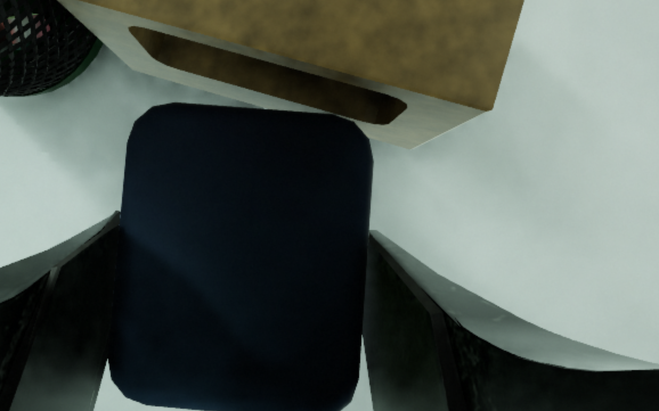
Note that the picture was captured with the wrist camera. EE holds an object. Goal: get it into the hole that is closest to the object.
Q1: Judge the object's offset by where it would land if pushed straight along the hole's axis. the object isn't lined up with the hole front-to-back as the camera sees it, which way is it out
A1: back, away from the camera
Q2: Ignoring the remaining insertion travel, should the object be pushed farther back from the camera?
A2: No.
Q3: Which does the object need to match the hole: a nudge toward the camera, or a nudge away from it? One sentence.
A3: It needs a nudge toward the camera.
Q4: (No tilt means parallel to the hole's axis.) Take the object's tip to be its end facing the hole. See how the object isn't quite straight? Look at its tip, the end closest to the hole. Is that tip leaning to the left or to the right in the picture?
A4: Left
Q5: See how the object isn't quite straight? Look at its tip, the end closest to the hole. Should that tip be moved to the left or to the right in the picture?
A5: Right
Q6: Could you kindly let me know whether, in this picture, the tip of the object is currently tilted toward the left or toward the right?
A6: The tip is tilted toward the left.
